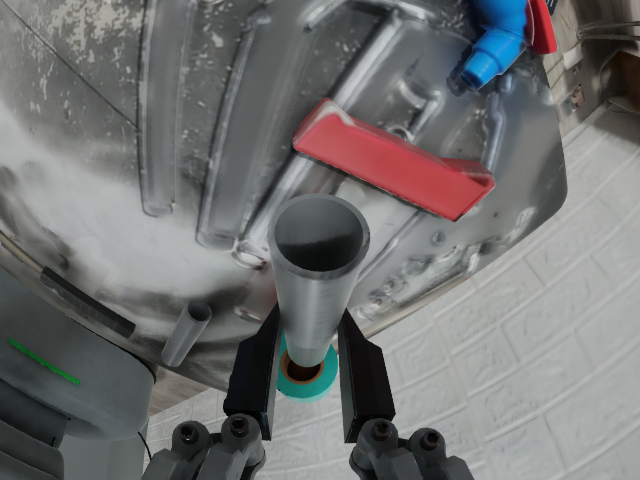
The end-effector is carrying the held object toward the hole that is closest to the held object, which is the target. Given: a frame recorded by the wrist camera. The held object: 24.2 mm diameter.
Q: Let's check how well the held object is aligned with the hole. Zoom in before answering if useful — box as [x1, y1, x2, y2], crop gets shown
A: [230, 270, 370, 410]
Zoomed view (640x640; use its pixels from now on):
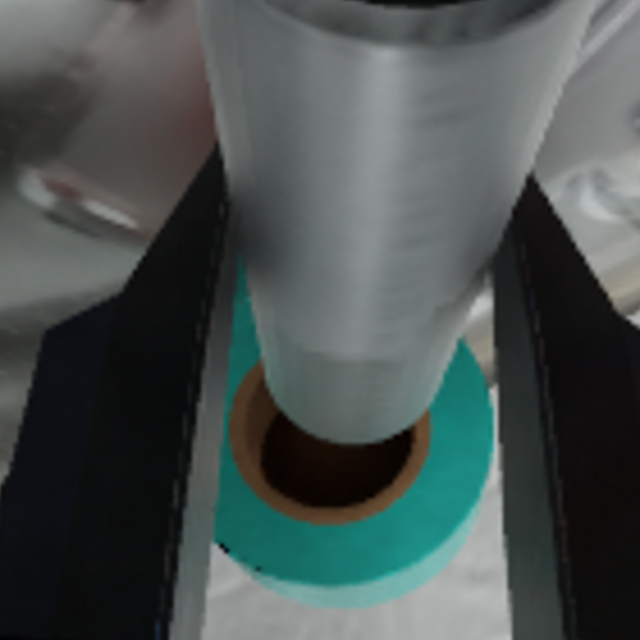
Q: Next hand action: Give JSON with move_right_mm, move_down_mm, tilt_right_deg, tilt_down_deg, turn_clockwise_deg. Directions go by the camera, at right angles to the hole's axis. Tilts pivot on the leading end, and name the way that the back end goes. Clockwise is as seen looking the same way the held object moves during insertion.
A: {"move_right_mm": -4.4, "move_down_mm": 5.0, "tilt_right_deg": -4, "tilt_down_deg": -4, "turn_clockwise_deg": 0}
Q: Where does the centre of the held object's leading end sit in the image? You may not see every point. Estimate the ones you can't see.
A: (353, 357)
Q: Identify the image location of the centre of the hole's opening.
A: (329, 427)
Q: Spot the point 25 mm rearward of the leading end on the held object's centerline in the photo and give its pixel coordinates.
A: (357, 313)
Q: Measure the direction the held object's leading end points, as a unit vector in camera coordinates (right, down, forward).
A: [-0.06, 0.55, 0.83]
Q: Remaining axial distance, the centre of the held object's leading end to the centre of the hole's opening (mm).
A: Hard to tell when looking along the axis: roughly 15 to 37 mm. A look from the side would help.
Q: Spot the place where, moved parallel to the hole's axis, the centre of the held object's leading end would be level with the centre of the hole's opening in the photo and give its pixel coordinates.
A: (359, 395)
